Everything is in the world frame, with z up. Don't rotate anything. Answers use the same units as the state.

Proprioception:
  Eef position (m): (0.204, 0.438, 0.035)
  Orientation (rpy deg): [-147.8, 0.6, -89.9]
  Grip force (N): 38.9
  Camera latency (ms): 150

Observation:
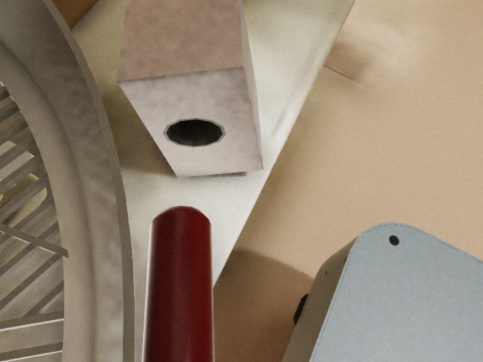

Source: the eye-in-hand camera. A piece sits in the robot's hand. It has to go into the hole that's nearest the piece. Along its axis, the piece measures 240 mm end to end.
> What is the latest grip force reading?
38.9 N
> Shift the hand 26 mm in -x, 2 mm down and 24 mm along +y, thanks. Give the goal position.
(0.178, 0.462, 0.033)
